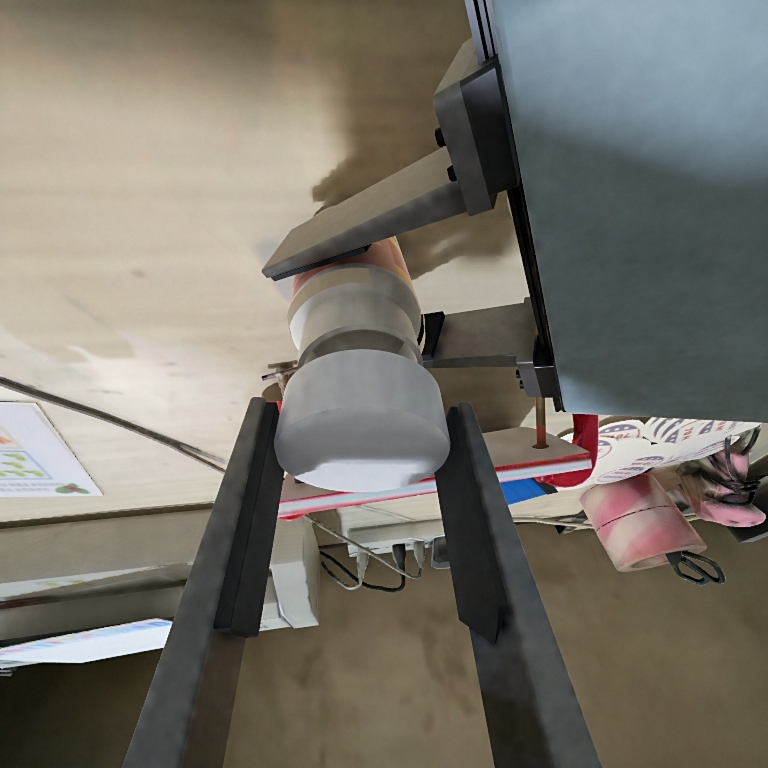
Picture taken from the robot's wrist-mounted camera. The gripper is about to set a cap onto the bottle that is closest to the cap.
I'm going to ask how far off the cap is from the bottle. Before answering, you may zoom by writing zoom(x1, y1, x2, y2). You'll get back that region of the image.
zoom(250, 270, 470, 490)
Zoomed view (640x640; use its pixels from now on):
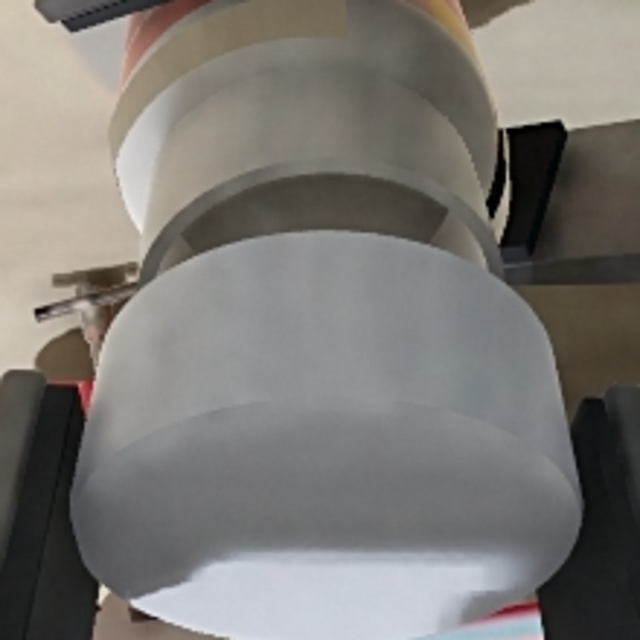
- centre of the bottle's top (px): [325, 309]
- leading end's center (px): [330, 396]
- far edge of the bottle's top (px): [337, 423]
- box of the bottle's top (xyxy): [135, 158, 504, 424]
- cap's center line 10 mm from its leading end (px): [329, 468]
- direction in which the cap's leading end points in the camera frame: [-0.04, -0.75, 0.66]
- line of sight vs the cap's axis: 53 deg
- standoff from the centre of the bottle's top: 1.39 cm
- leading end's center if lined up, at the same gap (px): [334, 393]
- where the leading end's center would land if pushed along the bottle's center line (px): [321, 312]
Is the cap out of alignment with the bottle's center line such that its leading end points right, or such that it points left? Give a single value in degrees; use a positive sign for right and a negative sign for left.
5
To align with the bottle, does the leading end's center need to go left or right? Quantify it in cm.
0.05 cm right
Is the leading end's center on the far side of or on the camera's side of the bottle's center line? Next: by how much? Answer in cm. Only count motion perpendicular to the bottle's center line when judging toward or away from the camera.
0.04 cm to the far side
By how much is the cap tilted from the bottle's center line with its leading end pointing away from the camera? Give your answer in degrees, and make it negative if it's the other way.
-3
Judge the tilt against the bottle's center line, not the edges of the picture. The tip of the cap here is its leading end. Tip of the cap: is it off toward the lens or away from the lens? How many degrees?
Toward the lens, 3°
